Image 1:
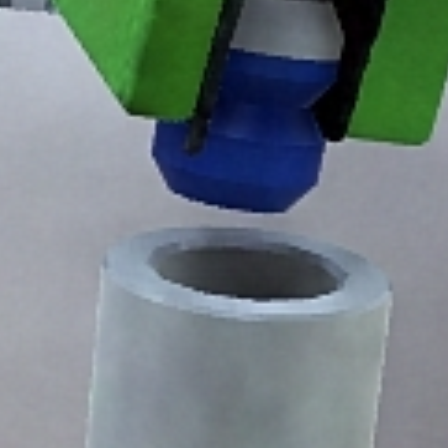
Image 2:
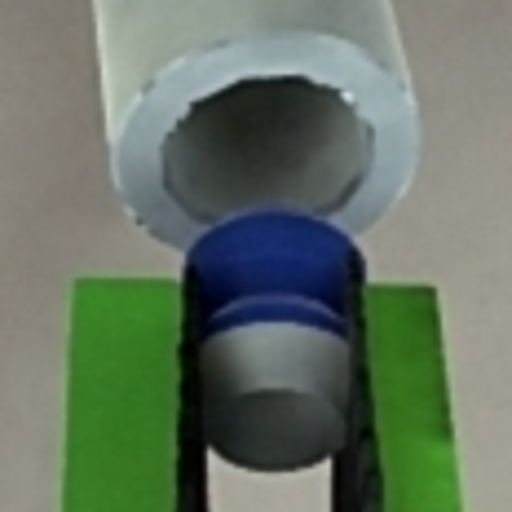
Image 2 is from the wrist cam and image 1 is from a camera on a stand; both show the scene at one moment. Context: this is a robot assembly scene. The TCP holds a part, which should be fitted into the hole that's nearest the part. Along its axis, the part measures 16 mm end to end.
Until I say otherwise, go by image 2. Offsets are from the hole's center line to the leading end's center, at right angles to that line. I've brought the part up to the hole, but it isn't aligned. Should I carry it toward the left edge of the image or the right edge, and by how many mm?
The right edge, 0.7 mm

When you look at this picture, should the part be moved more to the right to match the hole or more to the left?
right

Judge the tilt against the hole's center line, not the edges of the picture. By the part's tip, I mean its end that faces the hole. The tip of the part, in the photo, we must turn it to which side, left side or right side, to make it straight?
left

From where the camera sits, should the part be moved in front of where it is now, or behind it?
in front

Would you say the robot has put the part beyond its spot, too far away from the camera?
Yes

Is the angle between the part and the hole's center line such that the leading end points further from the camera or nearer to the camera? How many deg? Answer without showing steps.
3° nearer

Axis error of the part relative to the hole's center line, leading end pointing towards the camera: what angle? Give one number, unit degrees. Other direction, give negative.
3
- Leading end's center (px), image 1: [228, 197]
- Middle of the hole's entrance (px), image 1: [246, 268]
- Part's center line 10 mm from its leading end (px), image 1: [253, 68]
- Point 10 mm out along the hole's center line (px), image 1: [260, 139]
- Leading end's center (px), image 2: [274, 250]
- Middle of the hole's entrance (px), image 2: [269, 158]
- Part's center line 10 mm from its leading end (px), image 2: [274, 360]
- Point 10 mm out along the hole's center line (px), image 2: [287, 258]
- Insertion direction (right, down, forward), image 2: [-0.14, -0.74, 0.65]
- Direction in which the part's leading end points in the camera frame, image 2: [-0.02, -0.79, 0.62]
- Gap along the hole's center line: 4.0 mm
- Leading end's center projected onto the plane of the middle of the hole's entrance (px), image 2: [267, 211]
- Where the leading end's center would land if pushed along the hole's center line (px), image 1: [223, 247]

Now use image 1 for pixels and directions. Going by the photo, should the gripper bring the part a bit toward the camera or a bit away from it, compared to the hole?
A bit toward the camera, 4.8 mm.

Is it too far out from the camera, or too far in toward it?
Too far out from the camera, 4.8 mm.
